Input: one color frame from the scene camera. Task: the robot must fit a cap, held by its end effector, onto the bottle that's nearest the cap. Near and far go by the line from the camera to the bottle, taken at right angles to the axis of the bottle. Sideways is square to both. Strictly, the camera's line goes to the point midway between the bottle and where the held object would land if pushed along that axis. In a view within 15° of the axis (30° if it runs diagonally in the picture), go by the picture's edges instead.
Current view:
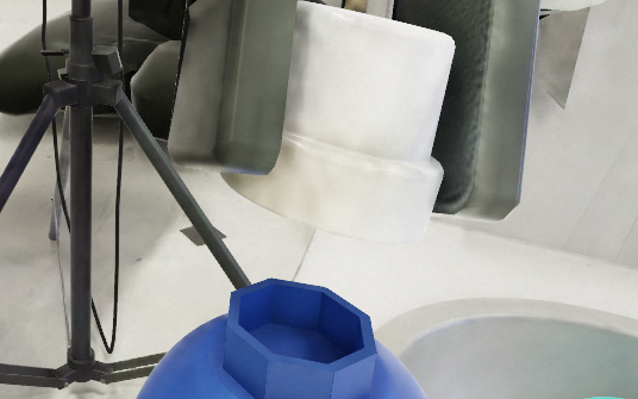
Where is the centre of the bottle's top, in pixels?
(299, 320)

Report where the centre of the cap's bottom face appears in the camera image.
(316, 201)

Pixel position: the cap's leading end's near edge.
(315, 230)

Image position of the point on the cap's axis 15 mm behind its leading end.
(349, 85)

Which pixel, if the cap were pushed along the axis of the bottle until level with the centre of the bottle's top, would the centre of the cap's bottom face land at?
(300, 320)

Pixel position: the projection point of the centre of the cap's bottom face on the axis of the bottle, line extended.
(315, 200)

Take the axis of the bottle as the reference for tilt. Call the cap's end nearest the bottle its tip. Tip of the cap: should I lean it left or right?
Right.

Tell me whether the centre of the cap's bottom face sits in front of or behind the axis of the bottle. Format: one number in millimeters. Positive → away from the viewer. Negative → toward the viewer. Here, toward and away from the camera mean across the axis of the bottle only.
-0.1

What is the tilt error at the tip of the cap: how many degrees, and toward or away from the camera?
12.0° toward the camera

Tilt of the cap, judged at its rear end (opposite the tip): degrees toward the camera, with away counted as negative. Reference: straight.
-12.0°
